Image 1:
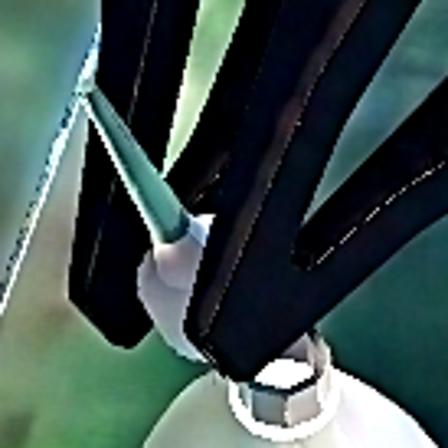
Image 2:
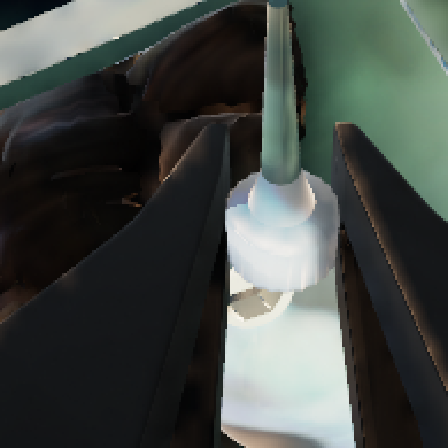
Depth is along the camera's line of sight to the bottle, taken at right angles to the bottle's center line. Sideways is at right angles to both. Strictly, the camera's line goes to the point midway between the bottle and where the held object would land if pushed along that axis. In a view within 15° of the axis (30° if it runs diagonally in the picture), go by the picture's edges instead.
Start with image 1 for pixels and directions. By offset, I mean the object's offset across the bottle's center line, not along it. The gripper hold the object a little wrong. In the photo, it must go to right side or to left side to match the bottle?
Right side

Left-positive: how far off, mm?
7.0 mm

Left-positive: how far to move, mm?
-7.0 mm

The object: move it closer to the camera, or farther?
Closer

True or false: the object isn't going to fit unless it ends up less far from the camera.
True

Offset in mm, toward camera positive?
-5.1 mm

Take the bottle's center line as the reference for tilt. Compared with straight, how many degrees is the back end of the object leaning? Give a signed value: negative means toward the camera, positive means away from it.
+2°

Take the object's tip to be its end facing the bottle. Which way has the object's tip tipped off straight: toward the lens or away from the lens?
Toward the lens, by 2°.

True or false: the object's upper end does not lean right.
true
